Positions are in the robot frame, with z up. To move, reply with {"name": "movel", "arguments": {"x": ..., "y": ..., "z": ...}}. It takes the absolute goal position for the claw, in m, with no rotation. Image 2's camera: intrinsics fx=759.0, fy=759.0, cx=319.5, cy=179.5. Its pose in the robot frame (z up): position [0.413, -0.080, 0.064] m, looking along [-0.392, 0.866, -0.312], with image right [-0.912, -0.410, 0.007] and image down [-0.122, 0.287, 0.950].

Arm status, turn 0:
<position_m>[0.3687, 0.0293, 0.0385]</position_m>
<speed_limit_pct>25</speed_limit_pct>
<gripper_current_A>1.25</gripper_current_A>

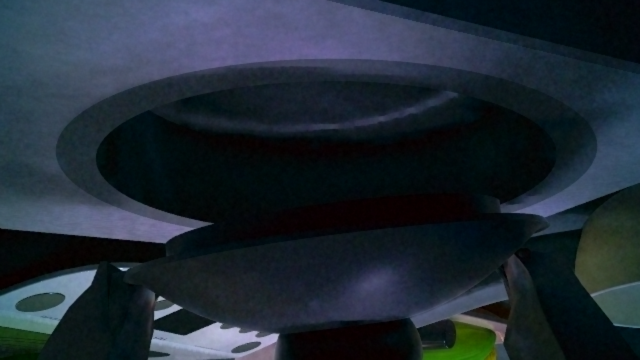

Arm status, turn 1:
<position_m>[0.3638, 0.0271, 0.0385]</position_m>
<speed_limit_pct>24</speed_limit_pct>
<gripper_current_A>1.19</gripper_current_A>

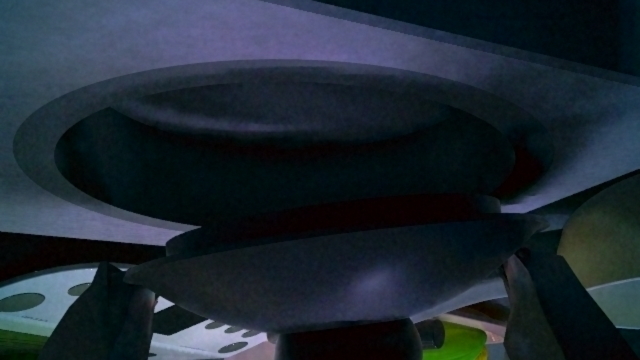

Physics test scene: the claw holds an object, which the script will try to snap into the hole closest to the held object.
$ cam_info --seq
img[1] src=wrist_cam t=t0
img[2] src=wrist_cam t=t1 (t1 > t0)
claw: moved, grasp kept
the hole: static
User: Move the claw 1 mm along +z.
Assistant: {"name": "movel", "arguments": {"x": 0.3638, "y": 0.0271, "z": 0.0395}}
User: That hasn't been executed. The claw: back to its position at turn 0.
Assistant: {"name": "movel", "arguments": {"x": 0.3687, "y": 0.0293, "z": 0.0385}}
